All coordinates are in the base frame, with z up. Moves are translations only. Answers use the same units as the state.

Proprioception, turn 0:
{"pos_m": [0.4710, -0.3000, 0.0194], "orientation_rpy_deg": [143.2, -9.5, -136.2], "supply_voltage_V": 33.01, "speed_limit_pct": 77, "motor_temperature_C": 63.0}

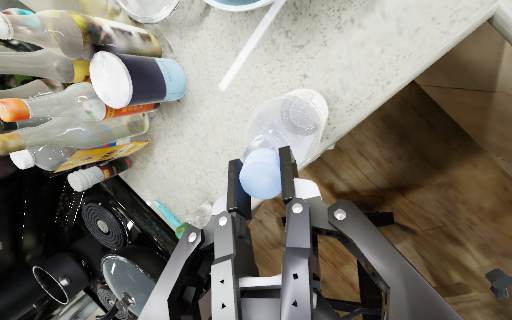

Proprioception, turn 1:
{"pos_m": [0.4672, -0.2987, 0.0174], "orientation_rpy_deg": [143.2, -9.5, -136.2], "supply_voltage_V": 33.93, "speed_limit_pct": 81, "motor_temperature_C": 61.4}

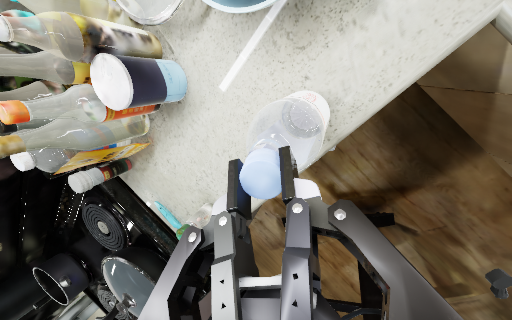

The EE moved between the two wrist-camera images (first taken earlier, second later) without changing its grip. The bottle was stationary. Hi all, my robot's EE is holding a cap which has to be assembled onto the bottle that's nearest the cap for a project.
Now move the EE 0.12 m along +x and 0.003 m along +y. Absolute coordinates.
[0.5872, -0.2957, 0.0174]
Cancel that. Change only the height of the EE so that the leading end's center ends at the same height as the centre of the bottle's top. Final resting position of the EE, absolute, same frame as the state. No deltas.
[0.4672, -0.2987, 0.0117]
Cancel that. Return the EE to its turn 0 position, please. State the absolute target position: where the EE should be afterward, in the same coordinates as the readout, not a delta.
[0.4710, -0.3000, 0.0194]
